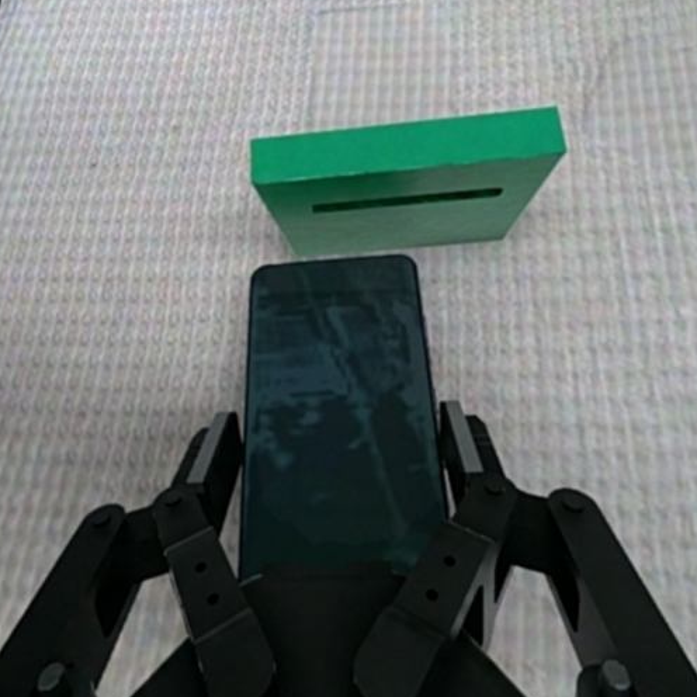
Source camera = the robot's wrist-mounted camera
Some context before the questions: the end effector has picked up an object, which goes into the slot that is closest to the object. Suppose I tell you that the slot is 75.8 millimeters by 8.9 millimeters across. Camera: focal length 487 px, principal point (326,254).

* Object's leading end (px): (332,260)
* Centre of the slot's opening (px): (404,200)
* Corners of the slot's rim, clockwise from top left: (309,205), (504,187), (499,196), (312,213)
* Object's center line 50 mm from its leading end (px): (337,370)
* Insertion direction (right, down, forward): [-0.05, -0.95, 0.30]
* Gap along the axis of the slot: 13.7 mm
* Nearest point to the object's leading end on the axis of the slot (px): (408,233)
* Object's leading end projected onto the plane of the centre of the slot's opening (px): (330,231)
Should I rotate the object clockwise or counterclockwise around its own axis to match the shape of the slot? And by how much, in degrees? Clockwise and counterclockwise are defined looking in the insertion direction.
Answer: Counterclockwise, 1°
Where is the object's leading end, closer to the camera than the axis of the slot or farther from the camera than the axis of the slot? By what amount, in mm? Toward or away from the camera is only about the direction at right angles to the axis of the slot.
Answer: Farther, 28.5 mm
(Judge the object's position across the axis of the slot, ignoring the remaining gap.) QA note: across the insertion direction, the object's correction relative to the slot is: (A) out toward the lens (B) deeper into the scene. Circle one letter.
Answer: A
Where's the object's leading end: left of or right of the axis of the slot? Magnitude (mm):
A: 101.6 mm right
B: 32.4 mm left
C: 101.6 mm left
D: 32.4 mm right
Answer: B
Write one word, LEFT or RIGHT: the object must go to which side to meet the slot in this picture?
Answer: RIGHT
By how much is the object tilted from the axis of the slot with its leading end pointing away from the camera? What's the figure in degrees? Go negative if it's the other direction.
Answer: 10
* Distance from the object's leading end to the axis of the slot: 43.2 mm
